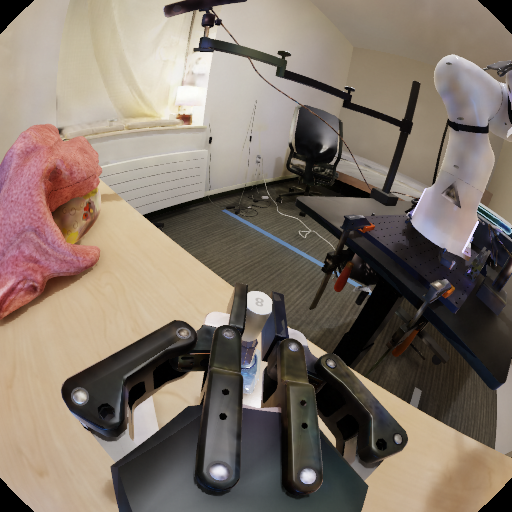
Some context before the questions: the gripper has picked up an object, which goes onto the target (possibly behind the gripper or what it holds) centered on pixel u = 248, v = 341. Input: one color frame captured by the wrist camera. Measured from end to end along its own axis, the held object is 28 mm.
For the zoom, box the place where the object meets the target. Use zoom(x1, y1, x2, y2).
zoom(200, 280, 300, 380)
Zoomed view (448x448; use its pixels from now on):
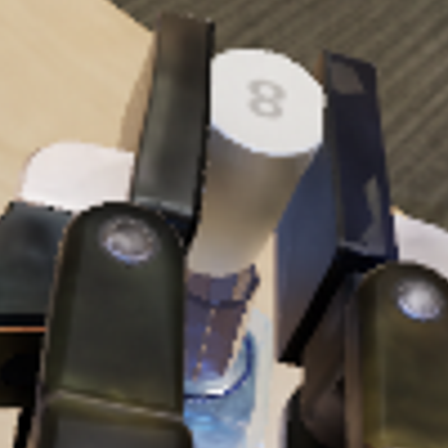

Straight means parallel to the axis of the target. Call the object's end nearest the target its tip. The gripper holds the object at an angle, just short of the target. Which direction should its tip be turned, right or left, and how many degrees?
Right, 9 degrees

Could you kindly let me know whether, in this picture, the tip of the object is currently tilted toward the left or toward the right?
The tip is tilted toward the left.

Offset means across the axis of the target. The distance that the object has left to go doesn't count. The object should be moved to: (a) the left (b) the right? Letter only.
b

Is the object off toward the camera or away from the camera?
toward the camera
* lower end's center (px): (206, 222)
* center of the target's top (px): (216, 274)
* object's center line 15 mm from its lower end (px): (237, 159)
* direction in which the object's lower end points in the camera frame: [-0.30, 0.76, 0.58]
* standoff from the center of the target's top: 16.1 mm
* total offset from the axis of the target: 4.1 mm
